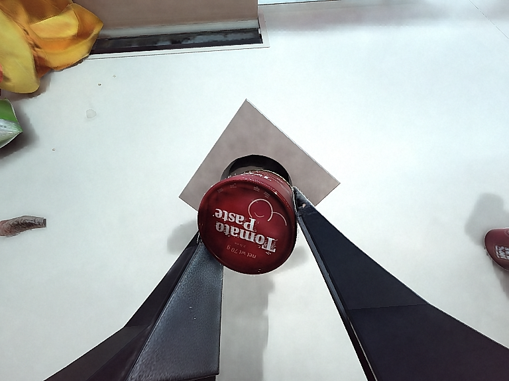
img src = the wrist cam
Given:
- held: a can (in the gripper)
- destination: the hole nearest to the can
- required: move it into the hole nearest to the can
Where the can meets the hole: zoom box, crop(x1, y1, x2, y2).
crop(180, 90, 360, 270)
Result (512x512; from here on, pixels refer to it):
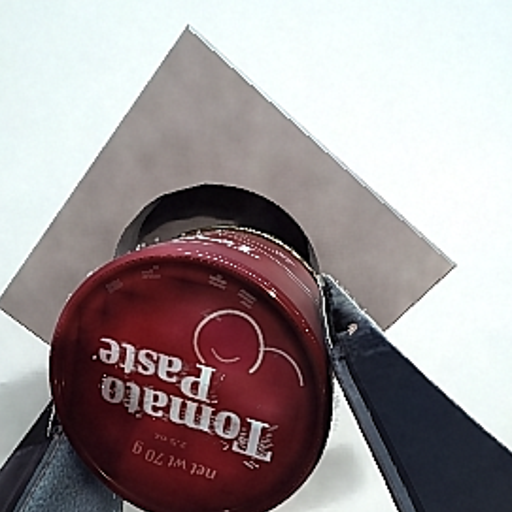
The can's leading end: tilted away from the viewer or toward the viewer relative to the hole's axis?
away
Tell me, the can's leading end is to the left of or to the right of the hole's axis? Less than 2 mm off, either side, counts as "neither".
right
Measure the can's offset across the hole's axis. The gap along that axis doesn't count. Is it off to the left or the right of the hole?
right
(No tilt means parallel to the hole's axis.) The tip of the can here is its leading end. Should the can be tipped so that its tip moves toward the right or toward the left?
Its tip should move toward the left.
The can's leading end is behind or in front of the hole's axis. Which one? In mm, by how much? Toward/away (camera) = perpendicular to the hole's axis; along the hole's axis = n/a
behind, 7.6 mm
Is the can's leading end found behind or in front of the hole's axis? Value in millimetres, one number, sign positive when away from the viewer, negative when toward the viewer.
7.6
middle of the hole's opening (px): [215, 291]
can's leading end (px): [226, 331]
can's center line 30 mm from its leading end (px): [191, 377]
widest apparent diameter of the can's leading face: 213 px
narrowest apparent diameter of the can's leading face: 197 px
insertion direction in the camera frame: [0.09, -0.30, 0.95]
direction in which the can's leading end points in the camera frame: [0.26, -0.20, 0.95]
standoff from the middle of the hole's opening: 7.3 mm
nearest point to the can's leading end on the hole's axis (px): [213, 299]
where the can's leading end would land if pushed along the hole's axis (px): [228, 320]
